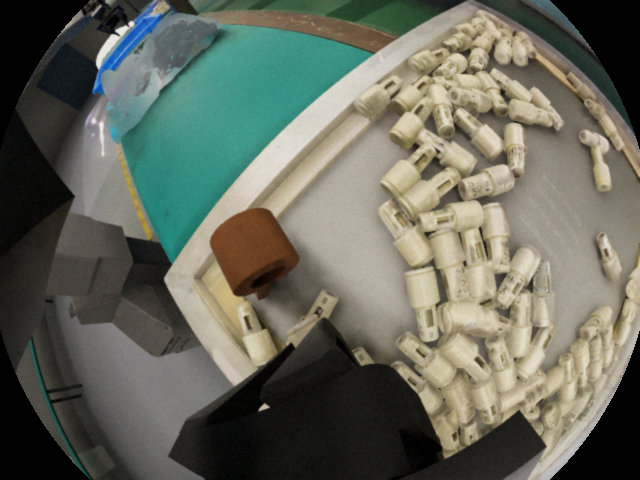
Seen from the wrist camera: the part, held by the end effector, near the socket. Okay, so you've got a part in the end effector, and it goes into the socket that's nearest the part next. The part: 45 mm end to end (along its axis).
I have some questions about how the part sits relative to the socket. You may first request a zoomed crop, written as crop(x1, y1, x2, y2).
crop(220, 230, 330, 340)
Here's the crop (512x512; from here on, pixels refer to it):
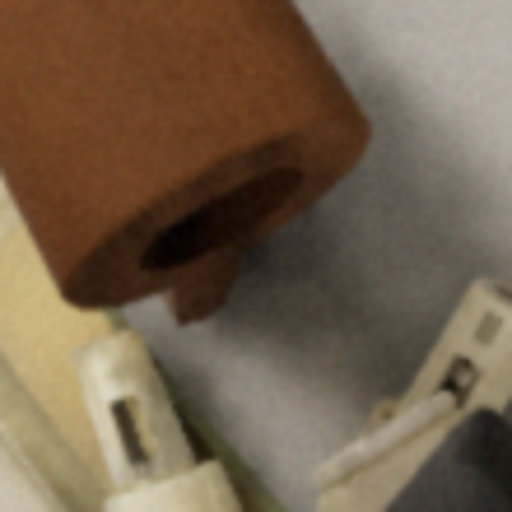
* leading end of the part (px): (376, 430)
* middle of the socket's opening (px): (222, 221)
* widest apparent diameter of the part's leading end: 166 px
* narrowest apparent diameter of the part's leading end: 2 px
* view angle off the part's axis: 89.4°
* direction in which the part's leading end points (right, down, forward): [-0.55, -0.79, 0.26]
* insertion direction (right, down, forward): [-0.55, -0.80, 0.26]
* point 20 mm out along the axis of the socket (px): (313, 371)
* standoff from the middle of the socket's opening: 29.2 mm
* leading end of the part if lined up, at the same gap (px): (358, 441)
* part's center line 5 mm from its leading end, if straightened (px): (400, 467)
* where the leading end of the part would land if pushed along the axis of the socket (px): (243, 217)

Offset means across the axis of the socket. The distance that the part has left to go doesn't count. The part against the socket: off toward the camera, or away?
away

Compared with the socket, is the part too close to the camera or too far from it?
Too far

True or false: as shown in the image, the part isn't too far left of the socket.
True

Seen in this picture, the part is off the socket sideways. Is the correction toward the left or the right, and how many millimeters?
Toward the left, 2.4 mm
